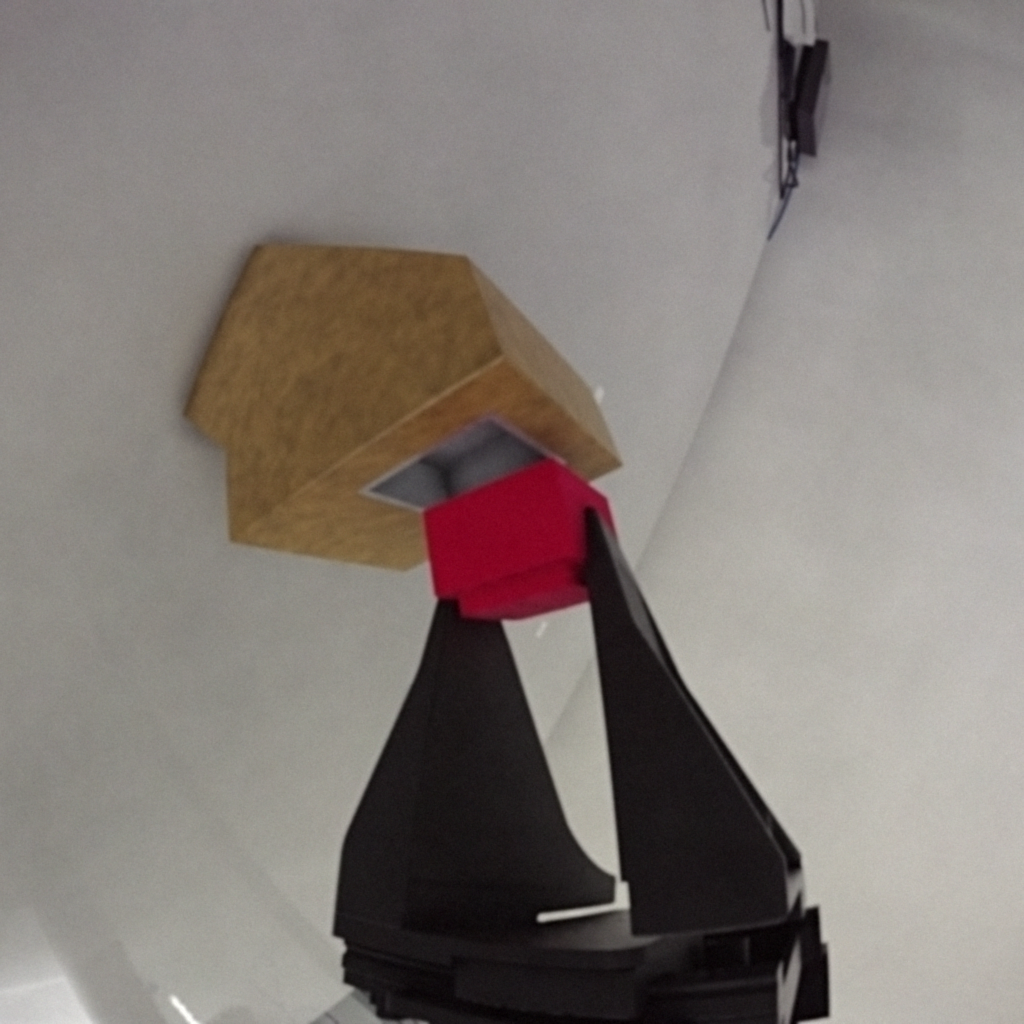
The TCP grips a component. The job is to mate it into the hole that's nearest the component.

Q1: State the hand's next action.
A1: Swing the component's tail end 5.8° to the right, pivoting on its leading end. Move the component 9.8 mm to the left and 1.9 mm toward the viewer. Then push it straight in.
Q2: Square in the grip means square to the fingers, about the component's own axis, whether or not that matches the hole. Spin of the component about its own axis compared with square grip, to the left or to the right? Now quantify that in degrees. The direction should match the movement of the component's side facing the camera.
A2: left, 0.4°
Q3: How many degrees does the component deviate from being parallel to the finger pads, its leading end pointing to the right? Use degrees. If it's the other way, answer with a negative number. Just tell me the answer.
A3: 0.5
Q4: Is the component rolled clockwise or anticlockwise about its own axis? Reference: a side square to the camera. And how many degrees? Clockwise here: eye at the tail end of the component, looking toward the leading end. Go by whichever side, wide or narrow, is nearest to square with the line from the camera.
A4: anticlockwise, 25.0°
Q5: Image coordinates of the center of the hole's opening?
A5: (467, 476)
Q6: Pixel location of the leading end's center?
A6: (520, 503)
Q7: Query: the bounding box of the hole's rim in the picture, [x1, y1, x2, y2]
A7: [367, 418, 557, 517]
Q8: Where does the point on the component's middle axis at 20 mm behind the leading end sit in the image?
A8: (537, 588)
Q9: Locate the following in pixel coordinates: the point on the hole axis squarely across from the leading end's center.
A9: (477, 513)
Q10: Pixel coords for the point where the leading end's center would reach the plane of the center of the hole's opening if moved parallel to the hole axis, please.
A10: (509, 467)
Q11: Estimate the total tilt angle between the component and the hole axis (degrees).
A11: 5.8°
